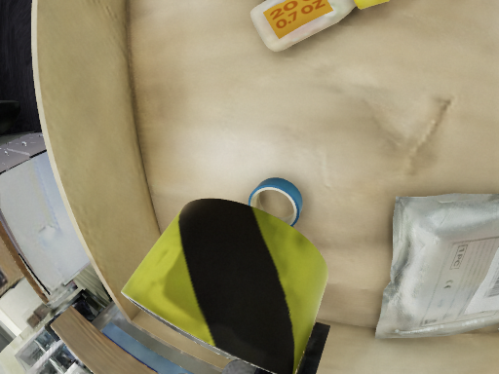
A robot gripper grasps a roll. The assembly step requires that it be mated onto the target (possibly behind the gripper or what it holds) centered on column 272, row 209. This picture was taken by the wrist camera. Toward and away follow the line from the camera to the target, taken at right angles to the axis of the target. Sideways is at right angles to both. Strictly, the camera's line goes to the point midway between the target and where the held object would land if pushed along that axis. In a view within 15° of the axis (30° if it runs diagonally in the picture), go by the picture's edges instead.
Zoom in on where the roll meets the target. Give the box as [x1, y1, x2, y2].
[140, 80, 430, 370]
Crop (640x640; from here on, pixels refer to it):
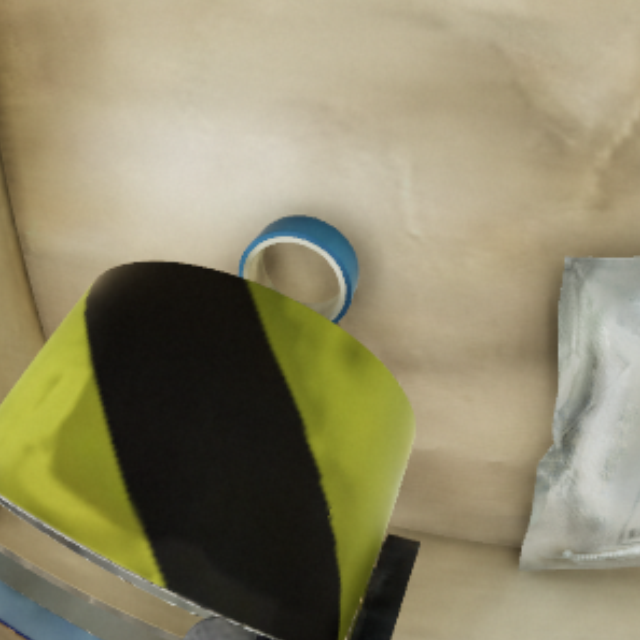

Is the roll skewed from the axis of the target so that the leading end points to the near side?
yes
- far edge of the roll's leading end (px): (205, 435)
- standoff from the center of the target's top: 37.2 mm
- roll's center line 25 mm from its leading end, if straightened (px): (193, 462)

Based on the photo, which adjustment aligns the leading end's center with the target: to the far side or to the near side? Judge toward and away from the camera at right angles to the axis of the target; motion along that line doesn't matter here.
near side

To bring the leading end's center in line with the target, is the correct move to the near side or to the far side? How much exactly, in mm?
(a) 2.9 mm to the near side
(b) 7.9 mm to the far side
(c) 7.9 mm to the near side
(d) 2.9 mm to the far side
c
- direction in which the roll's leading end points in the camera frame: [0.40, -0.65, 0.64]
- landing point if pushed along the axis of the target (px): (288, 307)
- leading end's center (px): (239, 388)
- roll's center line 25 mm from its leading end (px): (193, 476)
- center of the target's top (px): (293, 285)
